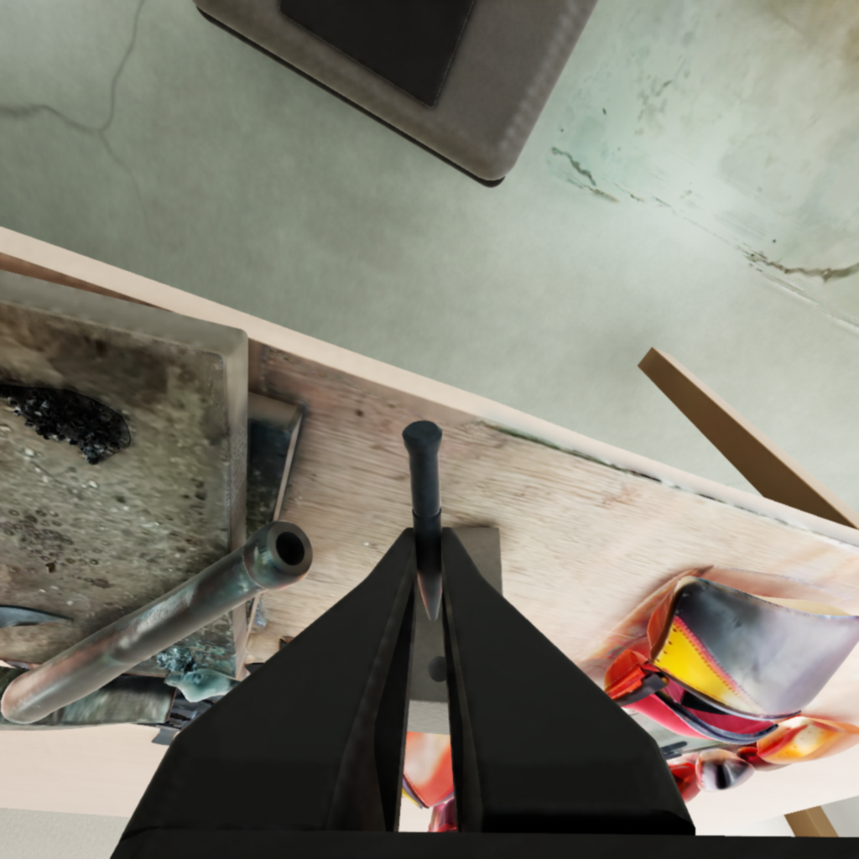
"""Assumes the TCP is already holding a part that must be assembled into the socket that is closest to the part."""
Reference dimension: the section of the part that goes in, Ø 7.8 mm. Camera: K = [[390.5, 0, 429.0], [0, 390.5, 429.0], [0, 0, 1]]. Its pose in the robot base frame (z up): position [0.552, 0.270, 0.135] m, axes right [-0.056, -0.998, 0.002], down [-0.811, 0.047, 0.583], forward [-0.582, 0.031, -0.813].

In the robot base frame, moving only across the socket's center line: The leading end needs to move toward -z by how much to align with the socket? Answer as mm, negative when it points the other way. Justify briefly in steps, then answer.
Move to the right ≈ -1.0 mm, along [0.04, -0.98, -0.17]
Move away from the viewer ≈ -3.8 mm, along [-0.01, 0.17, -0.99]
z: -1.0 × -0.17 + -3.8 × -0.99 = 3.9 mm
Answer: -3.9

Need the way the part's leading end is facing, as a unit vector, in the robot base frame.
[-1.00, 0.02, 0.01]

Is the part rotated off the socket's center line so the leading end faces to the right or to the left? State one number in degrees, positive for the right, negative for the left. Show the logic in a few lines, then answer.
Leading end at (432, 616)
50 mm back along its center line: (427, 515)
If it were straight, that would be at (414, 517)
The difference has a component of 12.6 px to the right
At about 3.76 px/mm, that's 12.6 / 3.76 = 3.4 mm
Its tail end leans asin(3.4 / 50) = 4° that way, so its leading end points to the left
Answer: -4

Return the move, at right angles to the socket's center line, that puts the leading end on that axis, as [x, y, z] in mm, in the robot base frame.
[0.0, 0.4, 3.9]

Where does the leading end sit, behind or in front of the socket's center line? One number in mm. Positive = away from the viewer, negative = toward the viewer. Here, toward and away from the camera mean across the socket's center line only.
3.8
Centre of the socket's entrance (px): (439, 668)
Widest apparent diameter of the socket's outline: 26 px
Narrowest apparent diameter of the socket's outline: 24 px
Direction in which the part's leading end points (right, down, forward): [0.03, 0.82, 0.58]
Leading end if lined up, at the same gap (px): (431, 628)
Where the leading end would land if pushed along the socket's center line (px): (440, 657)
